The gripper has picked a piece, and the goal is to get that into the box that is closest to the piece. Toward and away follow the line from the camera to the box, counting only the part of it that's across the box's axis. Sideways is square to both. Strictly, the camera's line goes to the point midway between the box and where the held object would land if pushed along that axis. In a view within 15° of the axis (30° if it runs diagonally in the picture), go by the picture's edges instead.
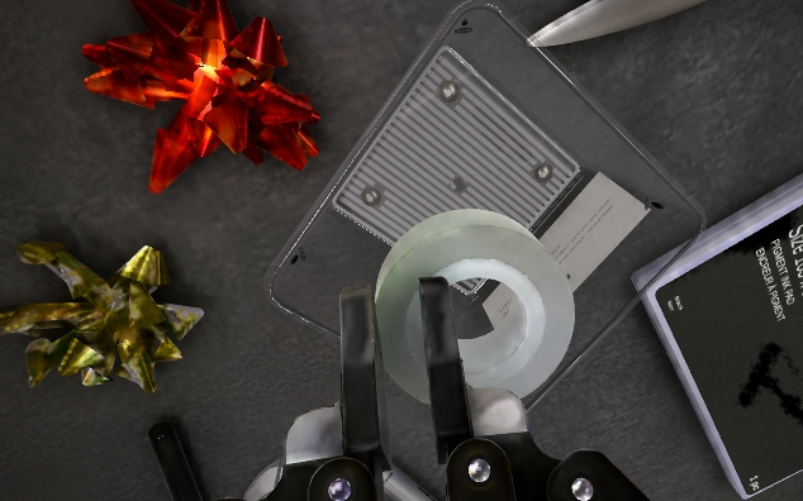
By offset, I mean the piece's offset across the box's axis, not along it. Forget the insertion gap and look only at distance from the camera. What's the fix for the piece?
Move it toward the camera.
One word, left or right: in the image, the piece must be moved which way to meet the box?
right
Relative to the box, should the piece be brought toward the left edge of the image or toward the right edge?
It should be brought toward the right edge.
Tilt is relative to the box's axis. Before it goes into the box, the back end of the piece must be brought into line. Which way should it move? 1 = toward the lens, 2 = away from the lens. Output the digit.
2
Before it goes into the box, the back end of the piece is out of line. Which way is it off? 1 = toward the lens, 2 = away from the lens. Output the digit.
1
